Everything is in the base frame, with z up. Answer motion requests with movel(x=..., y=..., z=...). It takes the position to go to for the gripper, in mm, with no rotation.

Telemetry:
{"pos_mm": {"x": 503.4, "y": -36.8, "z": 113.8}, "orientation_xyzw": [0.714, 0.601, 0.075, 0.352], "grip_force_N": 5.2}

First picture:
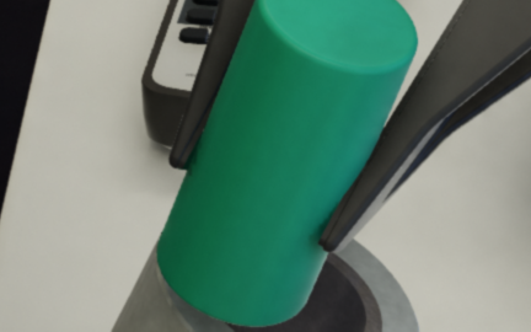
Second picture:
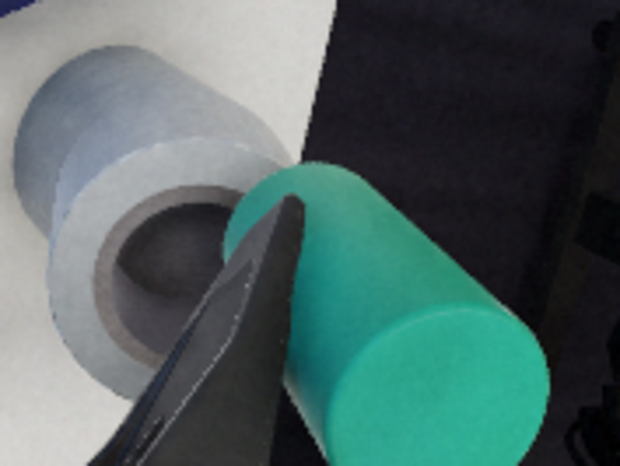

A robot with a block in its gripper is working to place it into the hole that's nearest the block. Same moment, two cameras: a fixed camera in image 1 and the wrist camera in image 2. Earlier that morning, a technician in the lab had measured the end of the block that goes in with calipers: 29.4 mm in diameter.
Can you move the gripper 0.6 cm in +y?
movel(x=503.4, y=-30.8, z=113.8)
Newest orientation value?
[0.714, 0.601, 0.075, 0.352]
